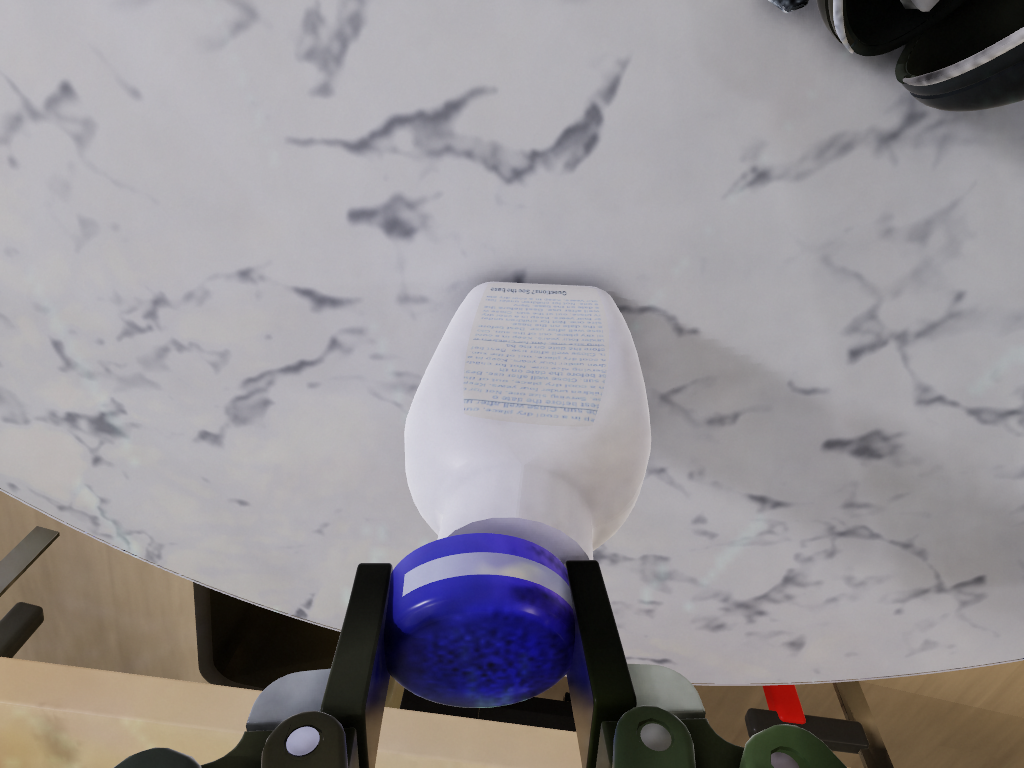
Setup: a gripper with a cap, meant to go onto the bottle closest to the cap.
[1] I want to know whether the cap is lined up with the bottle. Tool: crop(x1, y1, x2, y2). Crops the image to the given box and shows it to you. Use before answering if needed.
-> crop(270, 348, 690, 768)
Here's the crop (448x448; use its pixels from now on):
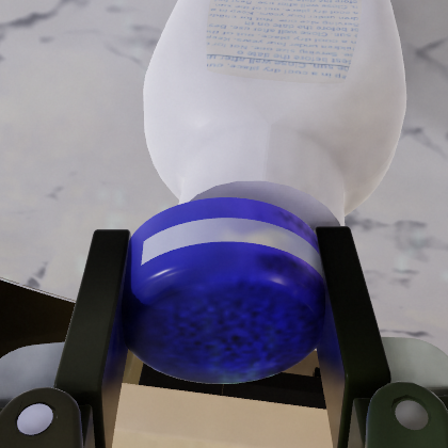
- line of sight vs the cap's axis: 54 deg
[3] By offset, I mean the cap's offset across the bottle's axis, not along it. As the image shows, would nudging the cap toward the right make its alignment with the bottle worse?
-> No
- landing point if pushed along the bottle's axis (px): (225, 246)
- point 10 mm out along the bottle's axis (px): (254, 286)
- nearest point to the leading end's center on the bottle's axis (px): (256, 262)
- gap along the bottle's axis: 4.0 mm
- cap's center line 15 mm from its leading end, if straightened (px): (214, 325)
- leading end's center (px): (223, 261)
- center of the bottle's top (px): (258, 247)
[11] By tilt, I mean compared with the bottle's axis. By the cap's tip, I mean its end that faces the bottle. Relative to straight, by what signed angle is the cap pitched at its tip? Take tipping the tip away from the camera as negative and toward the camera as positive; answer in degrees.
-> +5°
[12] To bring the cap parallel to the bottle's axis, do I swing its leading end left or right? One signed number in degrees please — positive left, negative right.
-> -7
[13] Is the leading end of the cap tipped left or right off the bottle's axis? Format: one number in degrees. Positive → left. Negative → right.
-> 7
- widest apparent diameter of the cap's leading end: 198 px
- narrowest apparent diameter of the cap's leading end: 121 px
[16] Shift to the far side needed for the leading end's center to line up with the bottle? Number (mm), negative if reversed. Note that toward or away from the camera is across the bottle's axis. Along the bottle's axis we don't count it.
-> -0.9
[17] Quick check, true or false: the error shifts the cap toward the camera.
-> False
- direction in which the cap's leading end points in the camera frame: [-0.04, -0.58, 0.81]
